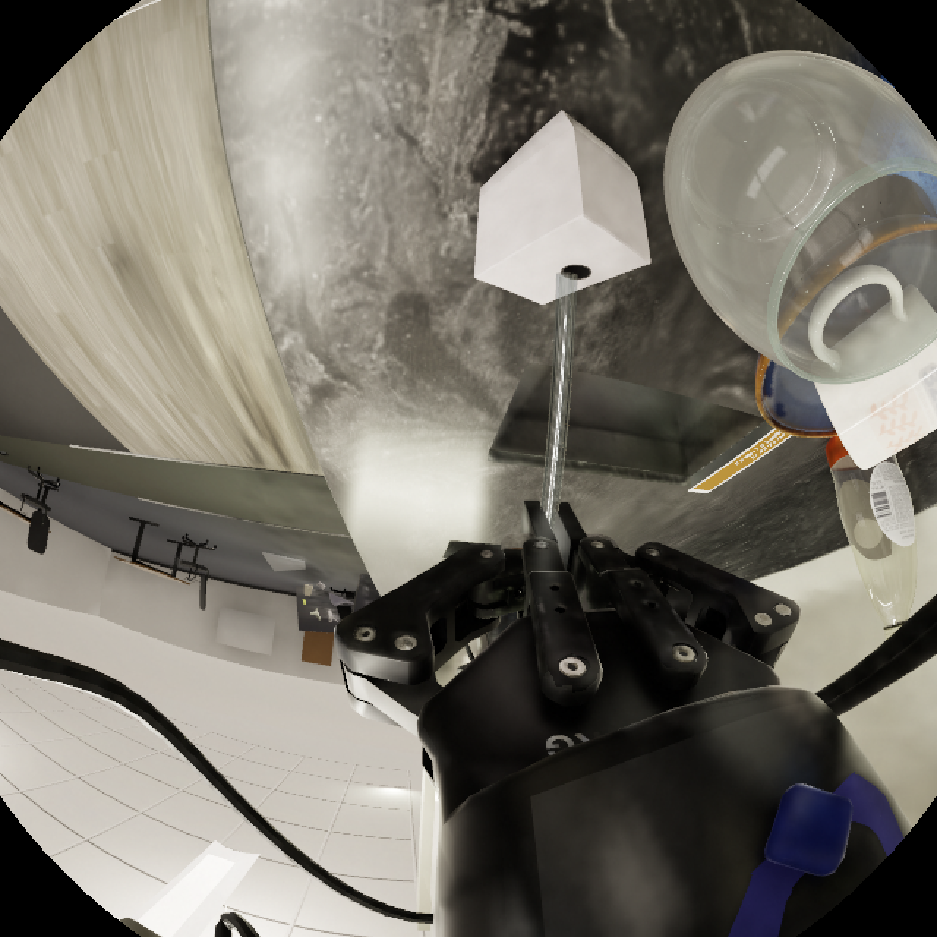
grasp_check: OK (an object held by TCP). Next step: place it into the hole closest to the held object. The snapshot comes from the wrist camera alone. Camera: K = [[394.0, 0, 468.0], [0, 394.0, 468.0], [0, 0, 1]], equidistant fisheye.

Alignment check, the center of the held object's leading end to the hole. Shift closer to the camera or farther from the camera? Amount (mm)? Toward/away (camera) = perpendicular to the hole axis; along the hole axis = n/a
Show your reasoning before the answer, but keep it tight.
Leading end at [567, 273], hole at [576, 272]
Gap along the axis ≈ 3.8 mm
Pushed straight in, it lands at [566, 264]
Its miss has a component of 7.3 px closer to the camera
Scale that way ≈ 1.37 px/mm
Offset = 7.3 / 1.37 = 5.3 mm
Answer: 5.3 mm farther

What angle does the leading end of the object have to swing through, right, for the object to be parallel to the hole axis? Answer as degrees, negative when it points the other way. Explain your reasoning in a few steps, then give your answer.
Leading end at [567, 273]
50 mm back along its center line: [559, 410]
If it were straight, that would be at [567, 411]
The difference has a component of 9.0 px left
At about 2.88 px/mm, that's 9.0 / 2.88 = 3.1 mm
Its rear end leans asin(3.1 / 50) = 4° that way, so its leading end points right
Answer: -4

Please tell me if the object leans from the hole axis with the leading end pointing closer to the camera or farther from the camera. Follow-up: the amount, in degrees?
23° closer
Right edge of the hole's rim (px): [589, 272]
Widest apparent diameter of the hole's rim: 27 px
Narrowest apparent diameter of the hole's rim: 13 px
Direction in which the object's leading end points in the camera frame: [0.02, -0.93, -0.37]
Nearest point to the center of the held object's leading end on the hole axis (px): [576, 281]
